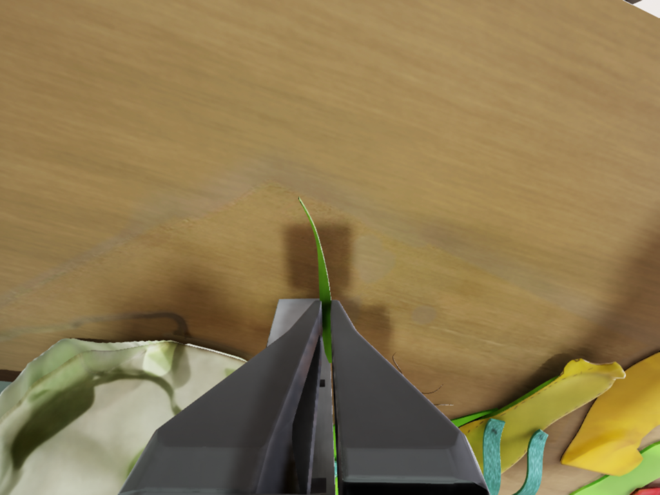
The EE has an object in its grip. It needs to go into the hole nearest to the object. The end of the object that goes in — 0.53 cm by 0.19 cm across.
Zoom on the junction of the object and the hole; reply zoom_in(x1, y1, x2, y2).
zoom_in(270, 300, 390, 420)
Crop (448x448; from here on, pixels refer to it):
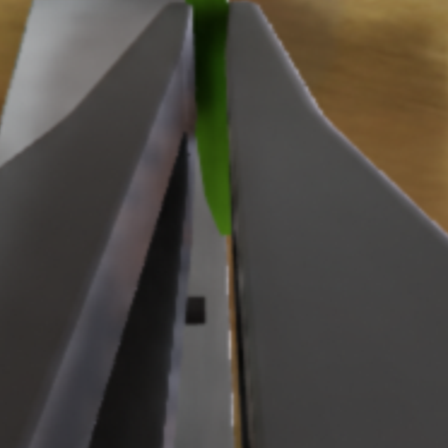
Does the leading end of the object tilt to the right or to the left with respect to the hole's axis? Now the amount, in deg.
Right, 5.2°
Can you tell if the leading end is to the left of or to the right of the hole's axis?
Right
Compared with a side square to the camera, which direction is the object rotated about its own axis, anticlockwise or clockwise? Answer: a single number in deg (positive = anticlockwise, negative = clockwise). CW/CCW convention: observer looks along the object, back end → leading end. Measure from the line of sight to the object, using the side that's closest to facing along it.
-4.7
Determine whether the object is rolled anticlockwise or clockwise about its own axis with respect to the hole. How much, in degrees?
Clockwise, 1.1°
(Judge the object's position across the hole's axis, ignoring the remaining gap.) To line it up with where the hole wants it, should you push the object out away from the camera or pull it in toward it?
Pull in
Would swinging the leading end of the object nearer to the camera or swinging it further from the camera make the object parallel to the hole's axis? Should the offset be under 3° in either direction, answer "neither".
neither
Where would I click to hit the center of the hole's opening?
(177, 310)
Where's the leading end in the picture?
(228, 229)
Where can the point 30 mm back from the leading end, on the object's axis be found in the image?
(207, 46)
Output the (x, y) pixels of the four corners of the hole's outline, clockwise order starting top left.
(149, 297), (205, 296), (205, 324), (148, 325)
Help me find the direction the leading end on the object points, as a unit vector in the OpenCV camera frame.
[0.09, 0.91, 0.41]
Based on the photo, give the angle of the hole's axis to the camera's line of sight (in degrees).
38.2°
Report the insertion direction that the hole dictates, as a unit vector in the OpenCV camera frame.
[0.00, 0.92, 0.40]
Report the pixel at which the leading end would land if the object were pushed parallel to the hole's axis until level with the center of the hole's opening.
(228, 296)
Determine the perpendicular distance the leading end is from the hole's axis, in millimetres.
7.2 mm
